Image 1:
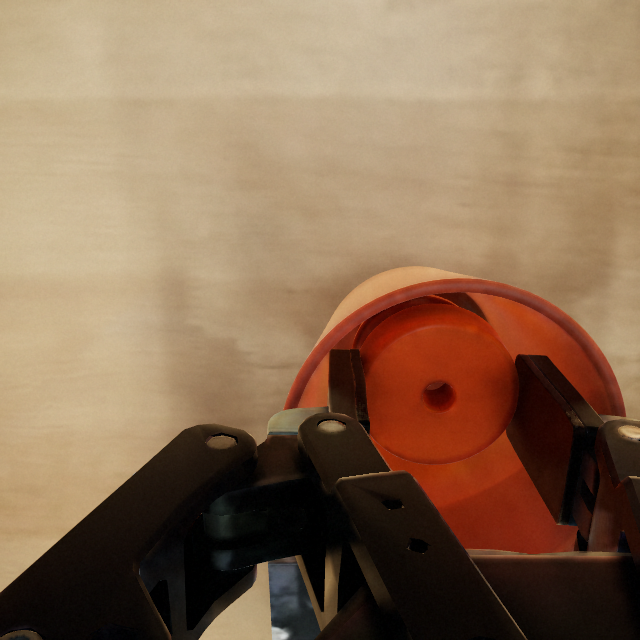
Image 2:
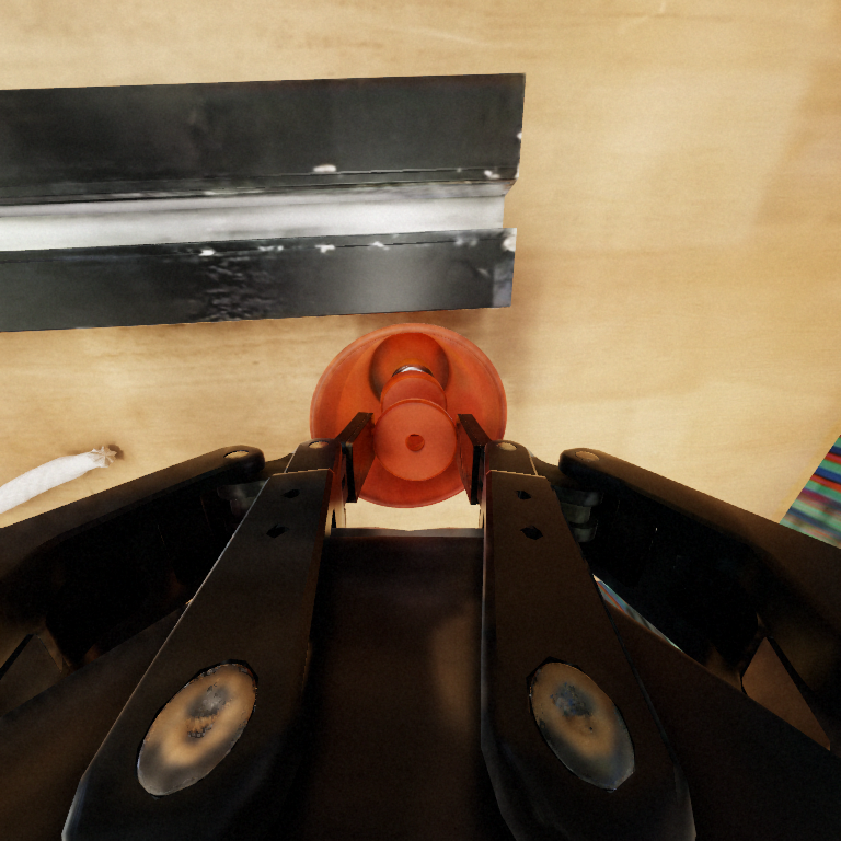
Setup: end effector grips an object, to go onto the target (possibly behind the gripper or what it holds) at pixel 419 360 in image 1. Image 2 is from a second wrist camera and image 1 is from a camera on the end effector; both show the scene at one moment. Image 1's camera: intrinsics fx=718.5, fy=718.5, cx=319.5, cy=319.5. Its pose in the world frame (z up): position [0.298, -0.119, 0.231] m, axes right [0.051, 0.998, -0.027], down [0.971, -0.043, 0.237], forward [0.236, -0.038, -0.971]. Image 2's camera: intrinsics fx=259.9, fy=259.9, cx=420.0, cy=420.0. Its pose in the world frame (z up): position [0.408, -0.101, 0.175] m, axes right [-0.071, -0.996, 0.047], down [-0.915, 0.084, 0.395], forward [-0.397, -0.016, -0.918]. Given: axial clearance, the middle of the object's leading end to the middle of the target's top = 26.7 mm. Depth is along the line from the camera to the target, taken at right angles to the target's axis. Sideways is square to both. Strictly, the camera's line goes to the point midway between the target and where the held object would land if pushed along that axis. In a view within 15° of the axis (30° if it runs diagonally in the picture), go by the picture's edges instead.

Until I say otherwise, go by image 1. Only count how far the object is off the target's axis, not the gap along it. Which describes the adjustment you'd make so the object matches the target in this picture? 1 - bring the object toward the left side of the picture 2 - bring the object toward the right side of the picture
1
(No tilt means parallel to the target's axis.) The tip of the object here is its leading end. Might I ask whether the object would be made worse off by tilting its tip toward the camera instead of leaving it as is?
Yes
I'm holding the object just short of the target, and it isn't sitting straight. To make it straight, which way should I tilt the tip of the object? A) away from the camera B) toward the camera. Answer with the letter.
A
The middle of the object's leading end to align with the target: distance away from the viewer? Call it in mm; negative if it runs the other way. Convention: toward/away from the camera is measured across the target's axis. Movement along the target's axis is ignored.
4.0
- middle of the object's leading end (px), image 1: (431, 376)
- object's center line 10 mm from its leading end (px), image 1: (438, 395)
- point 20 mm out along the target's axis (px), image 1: (427, 384)
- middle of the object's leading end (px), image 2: (416, 436)
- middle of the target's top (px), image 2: (414, 408)
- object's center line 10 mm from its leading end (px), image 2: (415, 444)
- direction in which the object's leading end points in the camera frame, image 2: [0.00, -0.28, 0.96]
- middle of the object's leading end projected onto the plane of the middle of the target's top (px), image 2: (414, 415)
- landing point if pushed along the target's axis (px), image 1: (419, 345)
